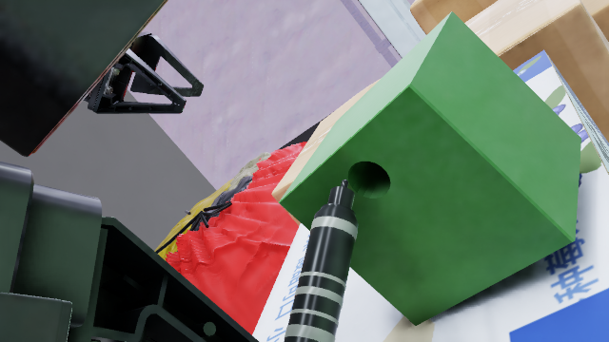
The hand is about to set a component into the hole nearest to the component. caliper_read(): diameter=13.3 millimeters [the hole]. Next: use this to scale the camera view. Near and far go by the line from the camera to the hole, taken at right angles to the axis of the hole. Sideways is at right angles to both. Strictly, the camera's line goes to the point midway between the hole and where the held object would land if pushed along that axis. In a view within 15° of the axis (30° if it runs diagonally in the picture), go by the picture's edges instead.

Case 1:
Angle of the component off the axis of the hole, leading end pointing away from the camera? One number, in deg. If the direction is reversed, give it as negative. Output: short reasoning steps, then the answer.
If it were straight, the component would be seen about 39° from end-on
It's seen about 62° from end-on
Its back end leans 62 - 39 = 23° further from the camera, so its leading end points nearer to the camera
Answer: -23
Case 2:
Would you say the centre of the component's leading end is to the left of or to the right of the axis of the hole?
Left
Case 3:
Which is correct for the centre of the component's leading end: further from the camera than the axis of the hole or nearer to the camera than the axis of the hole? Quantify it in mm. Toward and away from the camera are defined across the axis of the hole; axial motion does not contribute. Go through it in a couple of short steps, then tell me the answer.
Leading end at [345, 179], hole at [368, 180]
Gap along the axis ≈ 9.3 mm
Pushed straight in, it lands at [355, 163]
Its miss has a component of 8.1 px nearer to the camera
Scale that way ≈ 2.66 px/mm
Offset = 8.1 / 2.66 = 3.0 mm
Answer: 3.0 mm nearer
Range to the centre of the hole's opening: 18.9 cm
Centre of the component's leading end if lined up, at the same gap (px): [359, 197]
